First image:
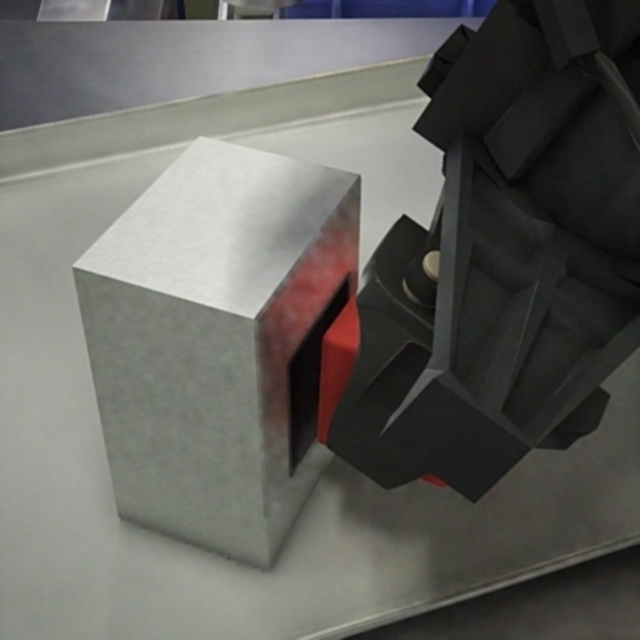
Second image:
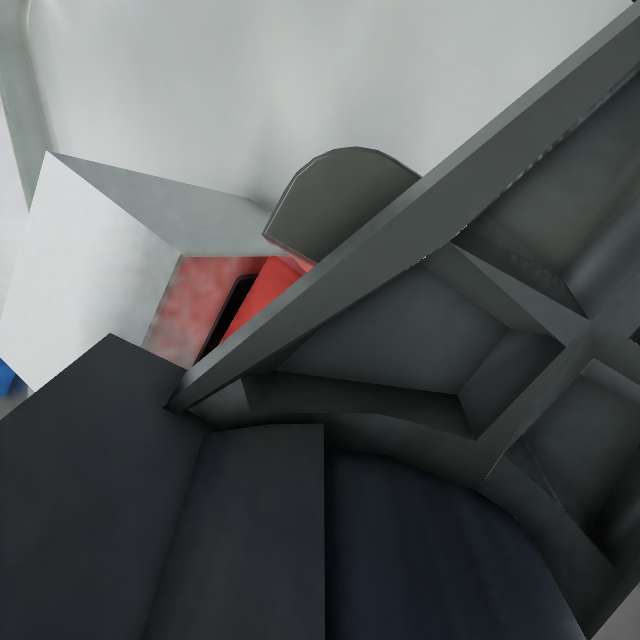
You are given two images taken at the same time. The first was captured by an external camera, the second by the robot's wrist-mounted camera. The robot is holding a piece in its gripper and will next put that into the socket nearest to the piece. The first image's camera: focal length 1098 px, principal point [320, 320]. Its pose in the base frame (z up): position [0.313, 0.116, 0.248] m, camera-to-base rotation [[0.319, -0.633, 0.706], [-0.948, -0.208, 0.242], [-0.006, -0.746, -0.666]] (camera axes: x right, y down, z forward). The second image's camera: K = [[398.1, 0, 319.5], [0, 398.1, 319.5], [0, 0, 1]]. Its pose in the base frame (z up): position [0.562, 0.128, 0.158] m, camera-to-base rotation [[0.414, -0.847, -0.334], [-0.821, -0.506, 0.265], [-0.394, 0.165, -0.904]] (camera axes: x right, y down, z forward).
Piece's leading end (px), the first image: [345, 352]
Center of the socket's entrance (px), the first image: [320, 374]
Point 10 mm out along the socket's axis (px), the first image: [355, 385]
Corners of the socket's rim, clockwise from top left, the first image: [348, 277], [345, 382], [292, 472], [289, 364]
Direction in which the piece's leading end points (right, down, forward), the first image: [-0.91, -0.29, 0.30]
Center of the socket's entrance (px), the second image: [248, 322]
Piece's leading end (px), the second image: [269, 300]
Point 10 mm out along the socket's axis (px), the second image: [271, 339]
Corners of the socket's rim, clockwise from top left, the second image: [239, 279], [299, 273], [255, 351], [189, 379]
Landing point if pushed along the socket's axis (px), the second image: [262, 295]
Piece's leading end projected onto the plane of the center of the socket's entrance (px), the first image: [336, 349]
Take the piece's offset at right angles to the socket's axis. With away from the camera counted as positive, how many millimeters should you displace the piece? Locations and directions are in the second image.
5 mm
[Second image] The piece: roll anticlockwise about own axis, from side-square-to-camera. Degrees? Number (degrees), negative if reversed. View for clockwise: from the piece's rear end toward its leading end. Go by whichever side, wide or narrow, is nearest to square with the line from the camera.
21
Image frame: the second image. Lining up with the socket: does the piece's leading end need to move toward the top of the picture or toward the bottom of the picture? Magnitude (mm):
10 mm down
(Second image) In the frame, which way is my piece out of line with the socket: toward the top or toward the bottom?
top
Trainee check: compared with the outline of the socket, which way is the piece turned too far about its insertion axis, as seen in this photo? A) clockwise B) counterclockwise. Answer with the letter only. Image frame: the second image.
A
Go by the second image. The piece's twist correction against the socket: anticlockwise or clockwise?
The twist correction is anticlockwise.
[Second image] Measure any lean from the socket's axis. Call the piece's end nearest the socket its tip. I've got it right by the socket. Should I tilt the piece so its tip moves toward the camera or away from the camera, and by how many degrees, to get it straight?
Tip away from the camera, 2°
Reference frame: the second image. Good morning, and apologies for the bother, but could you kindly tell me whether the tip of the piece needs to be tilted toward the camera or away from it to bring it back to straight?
Away
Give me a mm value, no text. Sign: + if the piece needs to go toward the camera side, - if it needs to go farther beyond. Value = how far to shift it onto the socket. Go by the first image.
8
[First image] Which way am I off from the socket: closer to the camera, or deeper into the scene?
Deeper into the scene.
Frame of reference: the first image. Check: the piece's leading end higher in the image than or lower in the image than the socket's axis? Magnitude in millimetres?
8 mm higher
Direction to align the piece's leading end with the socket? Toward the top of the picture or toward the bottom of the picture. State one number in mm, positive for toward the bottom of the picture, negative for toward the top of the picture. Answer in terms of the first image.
8
